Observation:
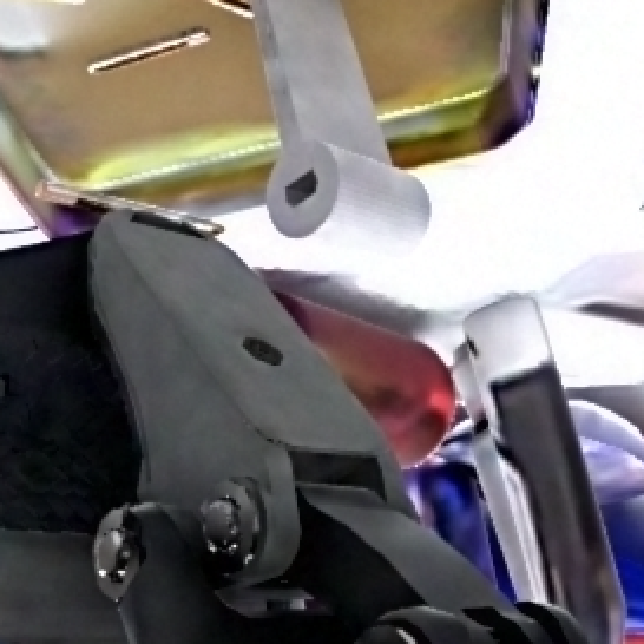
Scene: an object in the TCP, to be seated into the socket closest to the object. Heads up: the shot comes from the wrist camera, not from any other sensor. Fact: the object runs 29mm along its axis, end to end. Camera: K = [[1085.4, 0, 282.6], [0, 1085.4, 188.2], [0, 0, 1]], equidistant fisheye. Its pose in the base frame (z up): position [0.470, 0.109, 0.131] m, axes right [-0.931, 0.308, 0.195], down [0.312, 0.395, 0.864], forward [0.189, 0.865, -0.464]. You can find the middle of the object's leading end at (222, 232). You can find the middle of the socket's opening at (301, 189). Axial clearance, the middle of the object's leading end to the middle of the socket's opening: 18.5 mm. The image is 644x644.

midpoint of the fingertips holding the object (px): (141, 198)
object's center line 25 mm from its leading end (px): (66, 195)
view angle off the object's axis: 55°
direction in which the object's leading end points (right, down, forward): [0.77, 0.21, 0.61]
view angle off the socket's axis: 46°
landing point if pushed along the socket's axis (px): (313, 254)
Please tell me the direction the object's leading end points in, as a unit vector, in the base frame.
[-0.53, 0.84, 0.05]
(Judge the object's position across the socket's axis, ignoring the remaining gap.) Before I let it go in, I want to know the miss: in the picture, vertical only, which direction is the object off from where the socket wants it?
Down
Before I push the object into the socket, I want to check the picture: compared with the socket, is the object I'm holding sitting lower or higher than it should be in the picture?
lower
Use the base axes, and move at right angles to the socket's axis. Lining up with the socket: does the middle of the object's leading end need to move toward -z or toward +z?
-z
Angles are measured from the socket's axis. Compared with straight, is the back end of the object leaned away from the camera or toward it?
Away from the camera
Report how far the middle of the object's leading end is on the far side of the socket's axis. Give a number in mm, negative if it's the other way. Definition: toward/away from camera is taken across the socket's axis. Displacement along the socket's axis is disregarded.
-6.3
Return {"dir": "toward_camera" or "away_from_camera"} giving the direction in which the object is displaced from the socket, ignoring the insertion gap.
{"dir": "toward_camera"}
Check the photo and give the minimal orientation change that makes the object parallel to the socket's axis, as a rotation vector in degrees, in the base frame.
[-3, -1, -5]
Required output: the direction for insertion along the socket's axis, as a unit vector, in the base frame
[-0.46, 0.89, 0.00]
